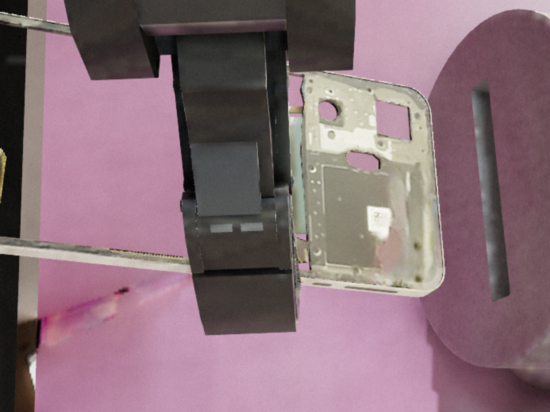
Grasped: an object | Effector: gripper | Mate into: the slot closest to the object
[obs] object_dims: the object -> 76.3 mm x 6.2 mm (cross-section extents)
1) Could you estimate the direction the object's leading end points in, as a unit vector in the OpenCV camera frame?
[0.92, 0.12, 0.38]

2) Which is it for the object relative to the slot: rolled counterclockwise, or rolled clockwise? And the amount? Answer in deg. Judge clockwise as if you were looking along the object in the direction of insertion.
4° counterclockwise

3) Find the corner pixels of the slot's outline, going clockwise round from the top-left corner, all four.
(470, 89), (487, 76), (510, 294), (491, 302)

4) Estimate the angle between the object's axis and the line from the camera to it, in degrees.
62

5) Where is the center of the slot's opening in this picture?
(489, 187)

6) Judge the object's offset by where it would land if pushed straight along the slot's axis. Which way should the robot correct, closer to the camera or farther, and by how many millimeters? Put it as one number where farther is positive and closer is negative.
+8.6 mm

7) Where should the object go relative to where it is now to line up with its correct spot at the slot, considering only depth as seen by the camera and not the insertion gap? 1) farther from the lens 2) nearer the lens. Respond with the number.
1

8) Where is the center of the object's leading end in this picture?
(433, 191)

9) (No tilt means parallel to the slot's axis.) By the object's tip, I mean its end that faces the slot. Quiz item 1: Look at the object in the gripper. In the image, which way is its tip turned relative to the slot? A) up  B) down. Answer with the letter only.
B

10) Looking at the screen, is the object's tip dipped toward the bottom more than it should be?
Yes

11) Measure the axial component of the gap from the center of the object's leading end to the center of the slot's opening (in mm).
27.3

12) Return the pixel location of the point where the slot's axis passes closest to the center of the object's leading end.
(423, 180)

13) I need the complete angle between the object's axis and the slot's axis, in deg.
2
